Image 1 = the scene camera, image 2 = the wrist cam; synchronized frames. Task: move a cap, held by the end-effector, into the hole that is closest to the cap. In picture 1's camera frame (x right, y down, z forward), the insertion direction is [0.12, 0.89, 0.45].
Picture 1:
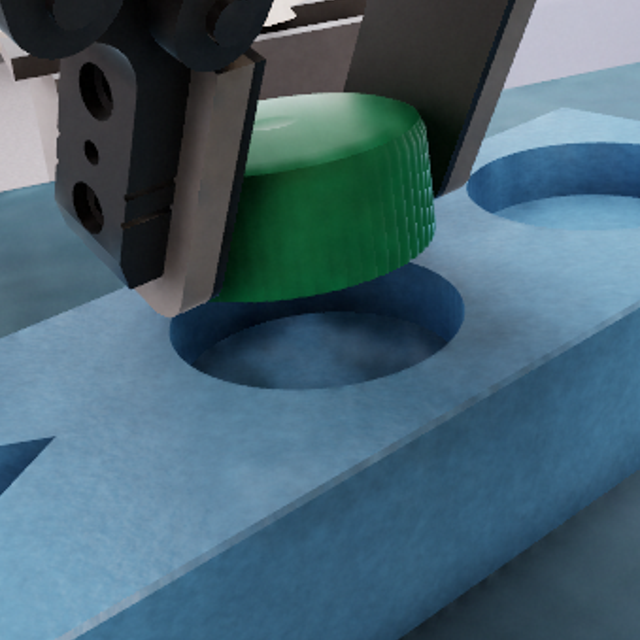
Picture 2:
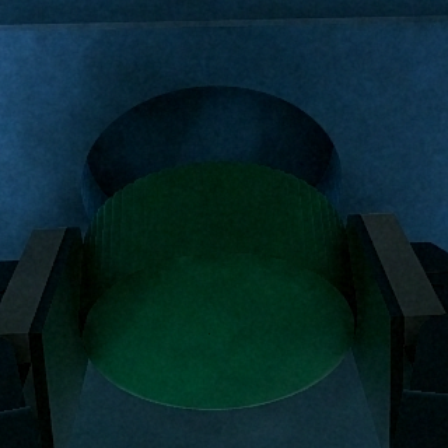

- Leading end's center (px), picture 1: [288, 244]
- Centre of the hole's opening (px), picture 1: [314, 313]
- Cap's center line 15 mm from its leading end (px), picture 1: [273, 143]
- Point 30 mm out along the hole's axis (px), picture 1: [295, 113]
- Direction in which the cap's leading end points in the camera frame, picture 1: [0.16, 0.91, 0.39]
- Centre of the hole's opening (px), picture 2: [212, 190]
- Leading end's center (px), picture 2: [215, 252]
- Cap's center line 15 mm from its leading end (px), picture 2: [218, 330]
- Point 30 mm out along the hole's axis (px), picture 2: [220, 334]
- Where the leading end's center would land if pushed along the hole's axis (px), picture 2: [212, 208]
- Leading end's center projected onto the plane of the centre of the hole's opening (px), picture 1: [294, 305]
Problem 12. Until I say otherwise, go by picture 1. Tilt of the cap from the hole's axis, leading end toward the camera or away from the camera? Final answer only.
Toward
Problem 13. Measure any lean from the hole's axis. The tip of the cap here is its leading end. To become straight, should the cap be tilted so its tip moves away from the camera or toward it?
It should be tilted so its tip moves away from the camera.
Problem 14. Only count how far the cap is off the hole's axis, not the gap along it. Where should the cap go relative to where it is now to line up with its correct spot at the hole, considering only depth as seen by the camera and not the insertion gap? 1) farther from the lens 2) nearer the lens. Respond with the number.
2
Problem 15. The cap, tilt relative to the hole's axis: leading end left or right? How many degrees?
Right, 2.4°
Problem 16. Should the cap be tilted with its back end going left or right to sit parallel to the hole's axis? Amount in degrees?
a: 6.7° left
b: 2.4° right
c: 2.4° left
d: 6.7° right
b
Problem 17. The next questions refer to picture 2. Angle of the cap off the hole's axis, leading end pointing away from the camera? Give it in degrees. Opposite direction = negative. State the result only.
-4.3
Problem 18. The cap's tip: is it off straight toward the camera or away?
Toward, by 4.3°.
